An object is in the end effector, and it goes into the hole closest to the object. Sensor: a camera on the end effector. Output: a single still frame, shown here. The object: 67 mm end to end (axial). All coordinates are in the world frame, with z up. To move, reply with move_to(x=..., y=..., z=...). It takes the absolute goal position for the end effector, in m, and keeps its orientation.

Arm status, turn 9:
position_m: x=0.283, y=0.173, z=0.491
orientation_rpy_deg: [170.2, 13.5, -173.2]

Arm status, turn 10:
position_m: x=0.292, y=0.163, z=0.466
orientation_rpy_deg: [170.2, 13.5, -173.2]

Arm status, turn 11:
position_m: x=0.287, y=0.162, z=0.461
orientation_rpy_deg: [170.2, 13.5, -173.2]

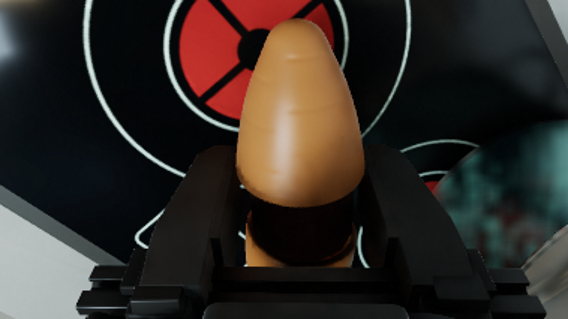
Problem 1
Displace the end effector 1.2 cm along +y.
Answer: move_to(x=0.287, y=0.174, z=0.461)
